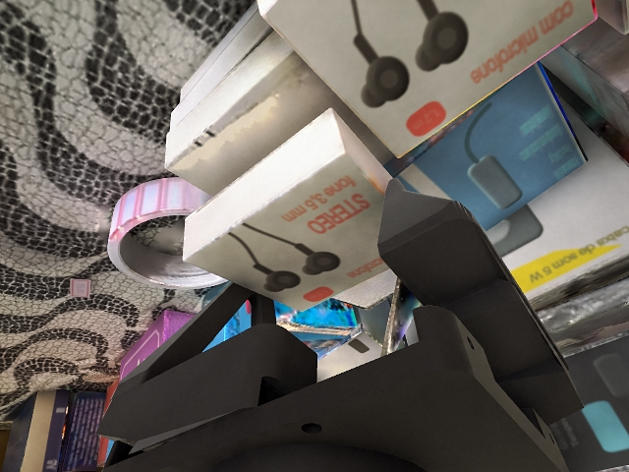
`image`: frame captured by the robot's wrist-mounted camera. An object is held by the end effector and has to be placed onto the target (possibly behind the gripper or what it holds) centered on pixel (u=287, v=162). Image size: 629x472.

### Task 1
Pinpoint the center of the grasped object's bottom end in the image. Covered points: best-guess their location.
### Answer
(309, 210)

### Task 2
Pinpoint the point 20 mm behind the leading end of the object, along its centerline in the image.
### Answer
(316, 247)

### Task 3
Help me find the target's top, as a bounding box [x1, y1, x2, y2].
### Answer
[161, 41, 399, 237]

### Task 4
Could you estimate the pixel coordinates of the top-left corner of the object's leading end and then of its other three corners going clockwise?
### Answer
(182, 215), (331, 105), (420, 207), (295, 275)

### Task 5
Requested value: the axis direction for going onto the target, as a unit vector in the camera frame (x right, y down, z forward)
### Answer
[-0.19, -0.77, 0.61]

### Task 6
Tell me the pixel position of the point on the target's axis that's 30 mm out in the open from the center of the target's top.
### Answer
(298, 212)

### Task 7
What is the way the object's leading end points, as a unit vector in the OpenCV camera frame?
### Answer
[-0.16, -0.79, 0.59]

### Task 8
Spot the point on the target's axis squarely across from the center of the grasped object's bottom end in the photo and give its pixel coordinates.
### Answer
(293, 190)

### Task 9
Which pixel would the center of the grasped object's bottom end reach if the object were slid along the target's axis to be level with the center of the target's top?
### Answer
(302, 183)

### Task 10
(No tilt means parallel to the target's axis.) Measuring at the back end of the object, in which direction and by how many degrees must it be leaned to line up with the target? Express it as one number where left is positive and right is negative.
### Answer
-2°

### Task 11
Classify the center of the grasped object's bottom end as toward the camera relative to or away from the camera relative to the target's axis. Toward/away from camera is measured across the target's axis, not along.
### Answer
away

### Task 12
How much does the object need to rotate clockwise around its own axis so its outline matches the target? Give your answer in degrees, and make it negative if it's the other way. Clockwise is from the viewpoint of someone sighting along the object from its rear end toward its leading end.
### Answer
-1

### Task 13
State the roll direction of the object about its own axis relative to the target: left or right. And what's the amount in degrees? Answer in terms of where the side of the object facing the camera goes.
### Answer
right, 1°
